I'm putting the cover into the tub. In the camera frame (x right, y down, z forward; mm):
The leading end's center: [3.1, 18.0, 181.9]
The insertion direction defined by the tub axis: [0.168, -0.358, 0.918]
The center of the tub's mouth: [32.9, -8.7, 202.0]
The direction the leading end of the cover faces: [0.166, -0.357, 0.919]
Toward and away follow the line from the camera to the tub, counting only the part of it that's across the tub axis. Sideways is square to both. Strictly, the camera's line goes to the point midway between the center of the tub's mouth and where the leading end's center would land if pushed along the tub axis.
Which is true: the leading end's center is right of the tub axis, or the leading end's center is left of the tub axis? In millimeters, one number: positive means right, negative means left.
-21.5
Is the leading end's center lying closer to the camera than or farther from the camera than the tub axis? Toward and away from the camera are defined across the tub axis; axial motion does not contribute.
farther
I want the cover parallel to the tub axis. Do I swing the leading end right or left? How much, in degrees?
0 degrees
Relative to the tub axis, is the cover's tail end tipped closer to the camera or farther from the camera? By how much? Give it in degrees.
0 degrees
